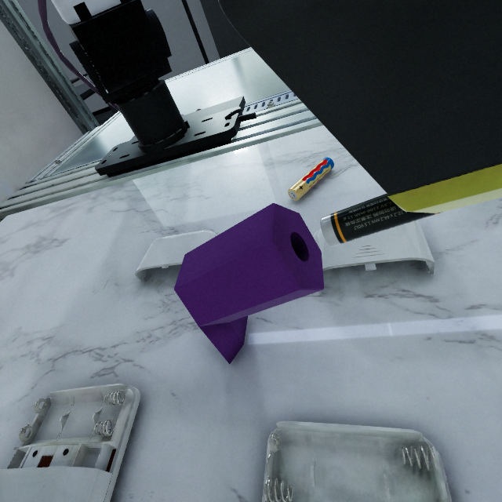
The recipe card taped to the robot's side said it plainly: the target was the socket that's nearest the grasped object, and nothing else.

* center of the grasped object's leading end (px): x=325, y=232
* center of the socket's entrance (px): x=300, y=246
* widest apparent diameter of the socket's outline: 33 px
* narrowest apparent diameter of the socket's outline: 13 px
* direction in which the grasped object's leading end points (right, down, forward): [-0.83, 0.29, 0.47]
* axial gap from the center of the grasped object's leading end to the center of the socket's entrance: 11 mm
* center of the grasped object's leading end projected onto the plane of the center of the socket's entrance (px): x=297, y=245
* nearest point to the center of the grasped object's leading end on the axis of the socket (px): x=327, y=234
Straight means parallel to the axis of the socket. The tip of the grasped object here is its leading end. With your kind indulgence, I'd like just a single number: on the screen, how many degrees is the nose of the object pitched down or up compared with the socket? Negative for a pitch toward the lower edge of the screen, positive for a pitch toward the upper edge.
+6°
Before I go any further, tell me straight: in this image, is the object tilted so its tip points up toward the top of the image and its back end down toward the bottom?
Yes
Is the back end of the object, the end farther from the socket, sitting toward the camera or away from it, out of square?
Away from it
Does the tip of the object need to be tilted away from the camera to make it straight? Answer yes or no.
yes
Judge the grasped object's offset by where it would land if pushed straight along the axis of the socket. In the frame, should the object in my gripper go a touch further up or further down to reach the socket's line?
down
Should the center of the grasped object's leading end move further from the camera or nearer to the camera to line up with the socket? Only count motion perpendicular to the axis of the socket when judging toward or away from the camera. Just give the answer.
further
